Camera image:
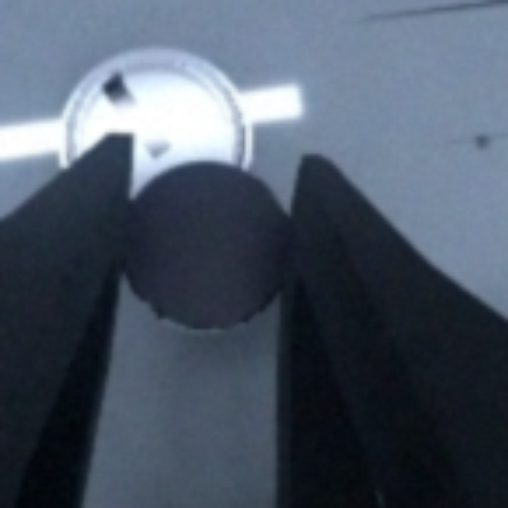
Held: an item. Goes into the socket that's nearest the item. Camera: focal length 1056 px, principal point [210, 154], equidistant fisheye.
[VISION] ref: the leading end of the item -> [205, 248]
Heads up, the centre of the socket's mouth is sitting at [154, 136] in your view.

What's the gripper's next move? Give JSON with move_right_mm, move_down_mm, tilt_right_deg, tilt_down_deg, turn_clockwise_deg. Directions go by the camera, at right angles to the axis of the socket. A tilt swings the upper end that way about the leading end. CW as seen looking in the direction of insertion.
{"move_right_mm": -6.6, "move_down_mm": -17.5, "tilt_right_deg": -1, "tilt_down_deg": 10, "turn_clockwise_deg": 0}

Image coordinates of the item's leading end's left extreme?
[119, 248]

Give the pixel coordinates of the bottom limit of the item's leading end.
[206, 333]

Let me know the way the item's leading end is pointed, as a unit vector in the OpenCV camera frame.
[-0.06, 0.29, 0.96]

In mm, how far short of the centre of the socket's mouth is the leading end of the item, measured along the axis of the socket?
Hard to tell from nearly end-on: probably 25 to 42 mm. A side view would help.

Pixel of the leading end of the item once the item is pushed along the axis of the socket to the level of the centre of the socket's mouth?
[199, 255]

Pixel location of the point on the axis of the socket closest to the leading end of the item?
[150, 100]

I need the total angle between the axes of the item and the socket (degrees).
10
